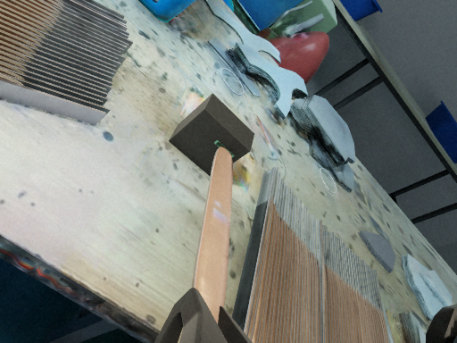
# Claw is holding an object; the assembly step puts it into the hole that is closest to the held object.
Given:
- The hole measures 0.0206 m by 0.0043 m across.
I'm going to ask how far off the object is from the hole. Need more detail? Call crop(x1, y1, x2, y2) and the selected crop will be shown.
crop(180, 110, 280, 210)
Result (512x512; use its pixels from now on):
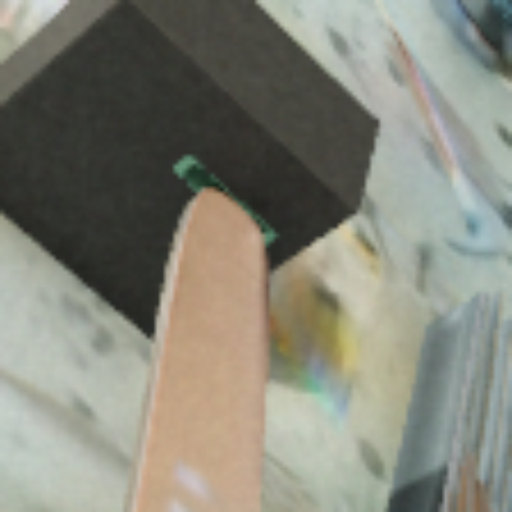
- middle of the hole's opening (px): x=225, y=202
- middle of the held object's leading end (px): x=229, y=208
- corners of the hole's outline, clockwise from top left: x=180, y=173, x=194, y=162, x=269, y=230, x=254, y=240
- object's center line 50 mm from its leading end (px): x=216, y=334
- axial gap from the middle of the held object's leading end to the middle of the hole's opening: 6.6 mm
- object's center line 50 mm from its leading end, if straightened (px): x=171, y=381

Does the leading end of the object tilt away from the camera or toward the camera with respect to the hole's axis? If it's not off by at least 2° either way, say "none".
away

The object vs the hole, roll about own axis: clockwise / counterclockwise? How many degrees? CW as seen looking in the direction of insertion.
counterclockwise, 4°

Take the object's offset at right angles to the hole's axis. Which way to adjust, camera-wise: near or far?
Far.
